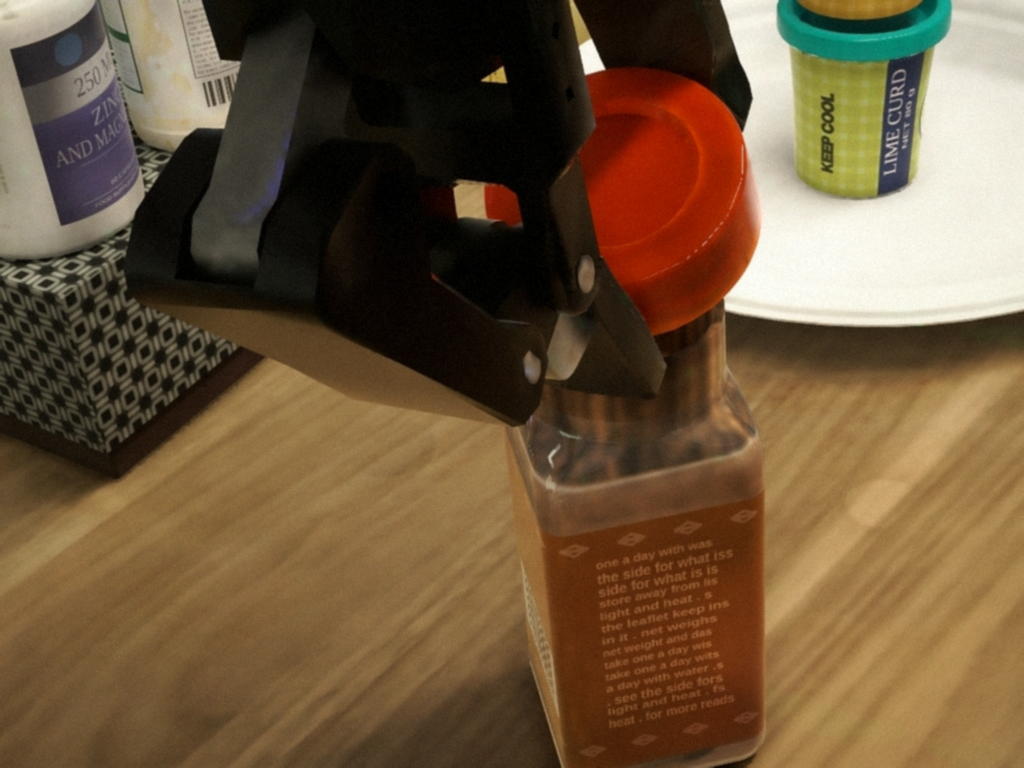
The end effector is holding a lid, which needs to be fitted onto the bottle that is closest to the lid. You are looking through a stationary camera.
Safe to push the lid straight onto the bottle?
No. Tilt the lid's upper end 9° right and 25° farther from the camera, pivoting on its lower end. Shift the lid 2.8 mm left and 1.8 mm farther from the camera. Then slide it straight on.
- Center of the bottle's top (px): x=619, y=308
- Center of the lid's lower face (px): x=630, y=226
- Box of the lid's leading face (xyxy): [504, 119, 761, 341]
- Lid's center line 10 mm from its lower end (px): x=619, y=194
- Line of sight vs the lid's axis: 34°
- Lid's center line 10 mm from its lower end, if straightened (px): x=628, y=174
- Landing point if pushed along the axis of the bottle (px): x=635, y=312
